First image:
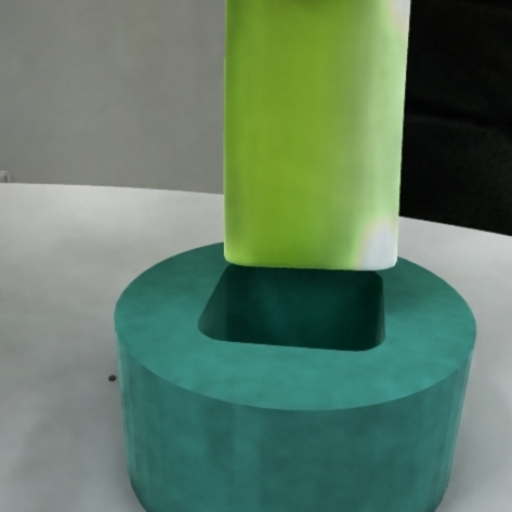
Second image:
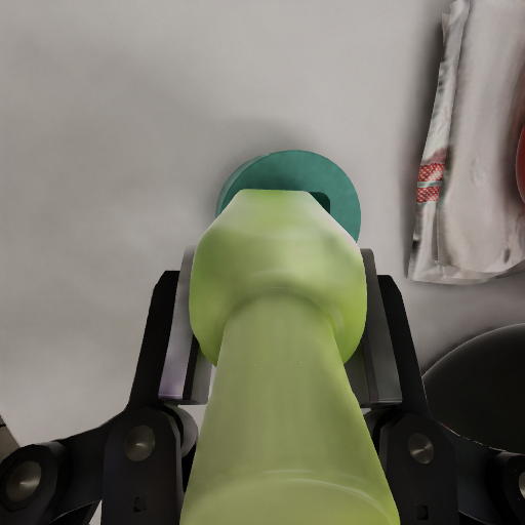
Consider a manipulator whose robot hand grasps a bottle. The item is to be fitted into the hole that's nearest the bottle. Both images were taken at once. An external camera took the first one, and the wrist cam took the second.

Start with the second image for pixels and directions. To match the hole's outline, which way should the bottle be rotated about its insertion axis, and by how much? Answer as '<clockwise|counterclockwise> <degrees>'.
counterclockwise 2

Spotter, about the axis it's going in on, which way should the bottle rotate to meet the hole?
Counterclockwise

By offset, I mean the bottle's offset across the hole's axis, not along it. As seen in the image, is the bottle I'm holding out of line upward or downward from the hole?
upward

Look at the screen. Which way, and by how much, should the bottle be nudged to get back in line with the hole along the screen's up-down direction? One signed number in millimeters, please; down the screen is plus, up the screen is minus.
+2 mm

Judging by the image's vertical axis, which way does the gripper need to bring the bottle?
Down

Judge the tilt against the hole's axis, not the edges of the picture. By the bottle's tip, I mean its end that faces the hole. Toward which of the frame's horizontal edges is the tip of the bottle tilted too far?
Toward the top edge

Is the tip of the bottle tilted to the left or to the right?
The tip is tilted to the right.

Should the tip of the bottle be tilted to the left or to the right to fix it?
The tip should be tilted to the left.

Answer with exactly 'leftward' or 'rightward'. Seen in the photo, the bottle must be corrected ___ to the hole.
rightward

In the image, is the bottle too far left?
Yes

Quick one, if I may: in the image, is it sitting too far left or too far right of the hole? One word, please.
left
